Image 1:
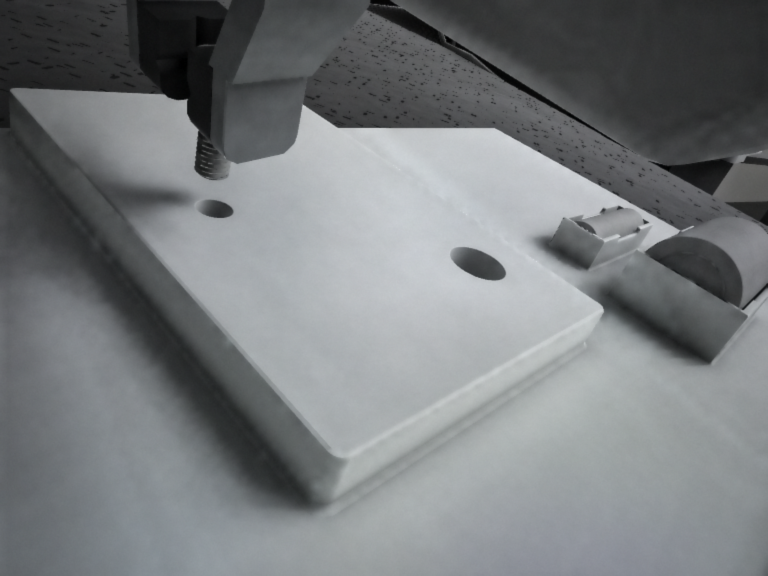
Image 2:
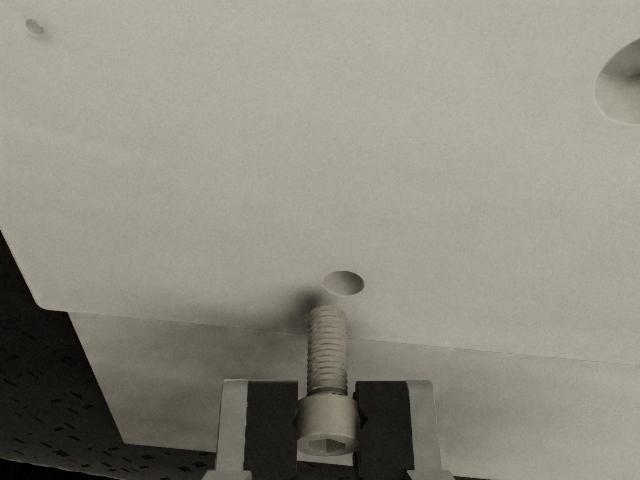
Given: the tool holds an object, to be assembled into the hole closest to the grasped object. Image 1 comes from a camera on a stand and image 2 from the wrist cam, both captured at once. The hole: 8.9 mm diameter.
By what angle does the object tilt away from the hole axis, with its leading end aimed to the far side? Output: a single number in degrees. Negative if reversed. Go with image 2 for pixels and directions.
-5
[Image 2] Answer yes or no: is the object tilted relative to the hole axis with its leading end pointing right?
no
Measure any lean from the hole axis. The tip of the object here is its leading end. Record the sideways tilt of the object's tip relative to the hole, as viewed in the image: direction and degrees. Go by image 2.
Left, 4°
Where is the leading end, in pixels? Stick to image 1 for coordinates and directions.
[211, 171]
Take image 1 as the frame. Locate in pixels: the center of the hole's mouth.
[214, 208]
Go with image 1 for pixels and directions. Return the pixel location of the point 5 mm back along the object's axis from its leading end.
[214, 153]
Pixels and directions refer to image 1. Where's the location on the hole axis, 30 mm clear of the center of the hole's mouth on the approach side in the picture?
[233, 89]
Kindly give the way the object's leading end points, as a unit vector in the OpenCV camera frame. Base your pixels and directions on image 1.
[-0.29, 0.74, 0.61]
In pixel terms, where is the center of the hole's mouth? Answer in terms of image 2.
[343, 284]
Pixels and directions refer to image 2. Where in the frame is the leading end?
[327, 315]
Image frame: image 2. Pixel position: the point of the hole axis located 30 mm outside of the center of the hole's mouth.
[334, 408]
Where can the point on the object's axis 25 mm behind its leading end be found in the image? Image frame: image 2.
[327, 429]
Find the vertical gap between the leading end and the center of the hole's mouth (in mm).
8 mm
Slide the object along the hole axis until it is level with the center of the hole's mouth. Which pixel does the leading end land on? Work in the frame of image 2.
[330, 283]
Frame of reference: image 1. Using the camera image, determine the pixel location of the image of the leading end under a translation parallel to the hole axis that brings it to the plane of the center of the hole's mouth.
[207, 202]
